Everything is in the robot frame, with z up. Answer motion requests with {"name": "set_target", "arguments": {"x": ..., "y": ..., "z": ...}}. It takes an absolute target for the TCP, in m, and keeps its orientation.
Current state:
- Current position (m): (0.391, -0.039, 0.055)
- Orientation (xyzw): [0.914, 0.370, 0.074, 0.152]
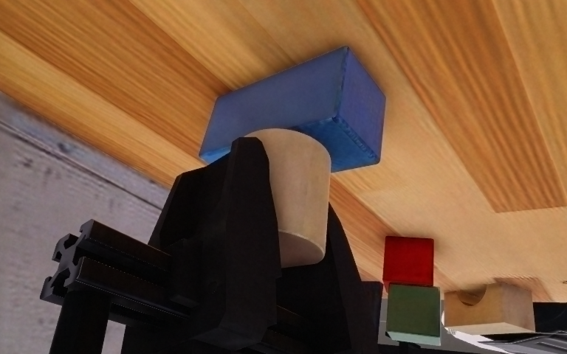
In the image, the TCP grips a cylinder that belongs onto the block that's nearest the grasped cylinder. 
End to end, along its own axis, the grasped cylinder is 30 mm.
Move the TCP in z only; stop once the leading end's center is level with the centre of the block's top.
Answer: {"name": "set_target", "arguments": {"x": 0.391, "y": -0.039, "z": 0.046}}
